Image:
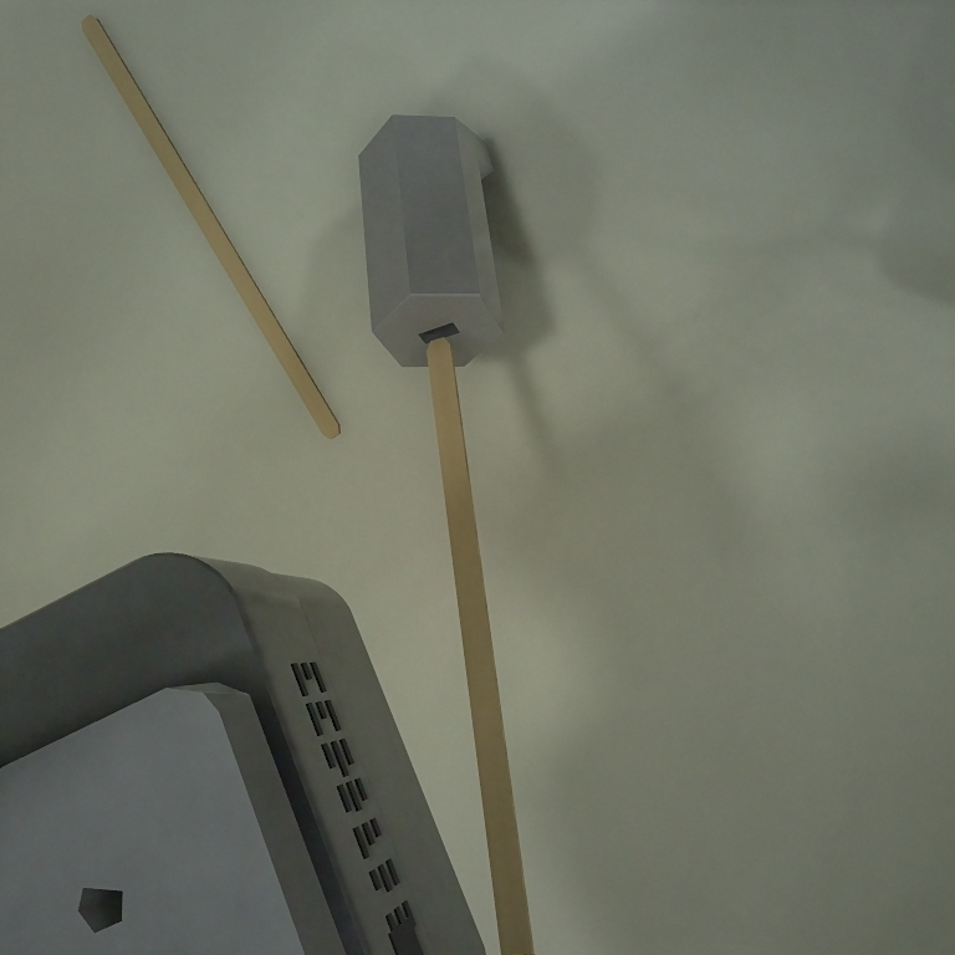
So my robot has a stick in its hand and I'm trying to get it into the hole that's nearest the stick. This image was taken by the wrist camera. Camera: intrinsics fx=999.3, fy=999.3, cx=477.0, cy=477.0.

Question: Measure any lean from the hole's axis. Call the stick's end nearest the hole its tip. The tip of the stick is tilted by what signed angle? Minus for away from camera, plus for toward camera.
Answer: +5°
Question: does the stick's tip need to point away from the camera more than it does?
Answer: yes
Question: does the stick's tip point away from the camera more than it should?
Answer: no
